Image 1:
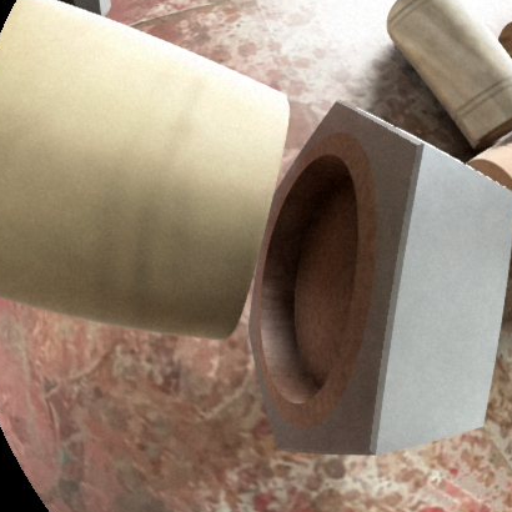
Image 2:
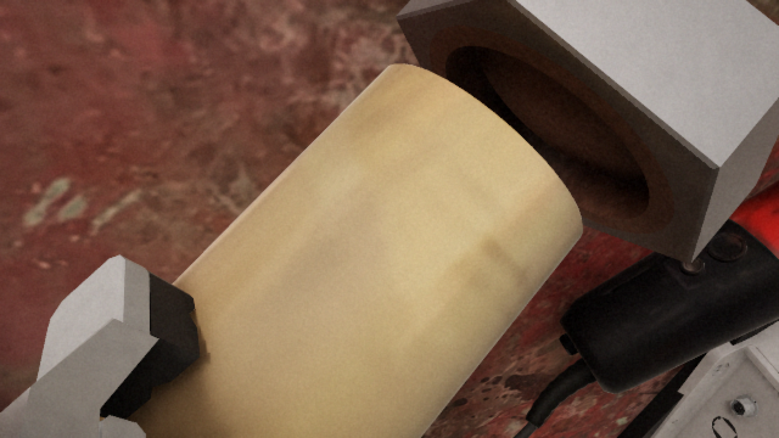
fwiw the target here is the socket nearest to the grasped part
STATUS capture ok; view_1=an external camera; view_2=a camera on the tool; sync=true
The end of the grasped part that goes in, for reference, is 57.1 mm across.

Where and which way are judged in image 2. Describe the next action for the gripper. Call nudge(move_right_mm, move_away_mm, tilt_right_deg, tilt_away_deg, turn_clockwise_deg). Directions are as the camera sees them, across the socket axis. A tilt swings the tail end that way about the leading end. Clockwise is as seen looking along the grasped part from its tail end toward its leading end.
nudge(7.7, 8.3, 0, 0, 0)
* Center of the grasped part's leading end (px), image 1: [242, 214]
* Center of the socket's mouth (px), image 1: [293, 274]
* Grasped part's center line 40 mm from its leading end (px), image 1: [85, 167]
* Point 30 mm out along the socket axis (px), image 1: [168, 247]
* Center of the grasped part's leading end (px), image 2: [479, 154]
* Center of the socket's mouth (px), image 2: [537, 138]
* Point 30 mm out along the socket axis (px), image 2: [456, 231]
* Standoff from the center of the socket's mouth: 1.4 cm
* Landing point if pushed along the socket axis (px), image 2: [521, 107]
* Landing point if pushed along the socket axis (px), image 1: [298, 229]
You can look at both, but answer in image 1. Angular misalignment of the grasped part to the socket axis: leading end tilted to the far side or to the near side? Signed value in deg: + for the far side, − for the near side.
0
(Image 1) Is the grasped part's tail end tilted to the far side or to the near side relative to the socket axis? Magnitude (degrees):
0°
